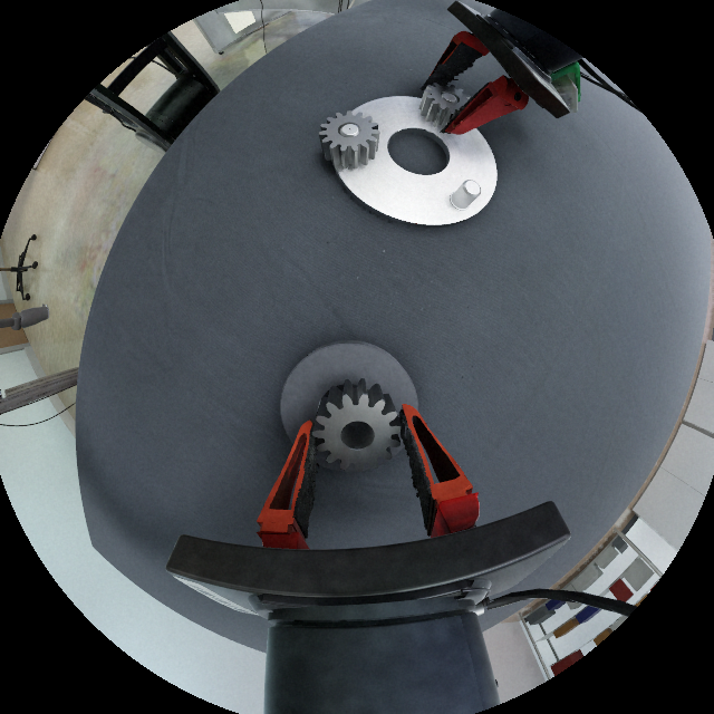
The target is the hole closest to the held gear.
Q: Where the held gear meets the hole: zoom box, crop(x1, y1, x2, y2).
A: crop(260, 330, 420, 490)
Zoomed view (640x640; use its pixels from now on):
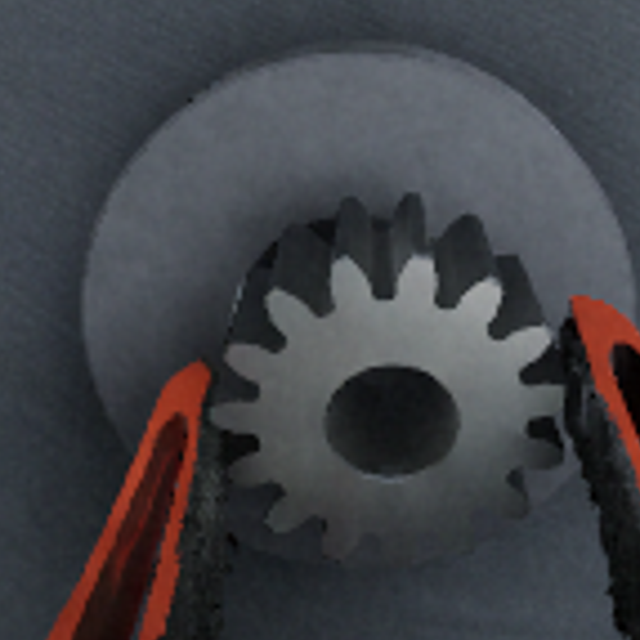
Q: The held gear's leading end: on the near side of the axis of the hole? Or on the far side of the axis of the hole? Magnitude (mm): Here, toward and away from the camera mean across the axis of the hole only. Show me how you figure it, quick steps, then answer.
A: Leading end at (388, 338), hole at (356, 336)
Gap along the axis ≈ 33.7 mm
Pushed straight in, it lands at (389, 262)
Its miss has a component of 75.8 px to the near side
Scale that way ≈ 5.46 px/mm
Offset = 75.8 / 5.46 = 13.9 mm
Answer: Near side, 13.9 mm
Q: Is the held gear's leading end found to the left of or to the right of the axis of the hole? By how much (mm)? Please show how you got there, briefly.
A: Leading end at (388, 338), hole at (356, 336)
Gap along the axis ≈ 33.7 mm
Pushed straight in, it lands at (389, 262)
Its miss has a component of 29.3 px right
Scale that way ≈ 5.85 px/mm
Offset = 29.3 / 5.85 = 5.0 mm
Answer: Right, 5.0 mm
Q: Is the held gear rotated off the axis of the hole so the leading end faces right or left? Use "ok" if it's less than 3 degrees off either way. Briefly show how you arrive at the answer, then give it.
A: Leading end at (388, 338)
20 mm back along its center line: (391, 404)
If it were straight, that would be at (388, 400)
The difference has a component of 3.1 px right
At about 8.33 px/mm, that's 3.1 / 8.33 = 0.4 mm
Its tail end leans asin(0.4 / 20) = 1° that way, so its leading end points left
Answer: ok
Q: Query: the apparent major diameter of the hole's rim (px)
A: 251 px
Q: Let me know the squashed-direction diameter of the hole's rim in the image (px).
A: 229 px
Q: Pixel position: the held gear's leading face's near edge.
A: (396, 190)
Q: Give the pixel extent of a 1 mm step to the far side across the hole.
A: 5.3
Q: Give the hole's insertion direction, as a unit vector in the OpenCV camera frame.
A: [0.00, -0.17, 0.99]
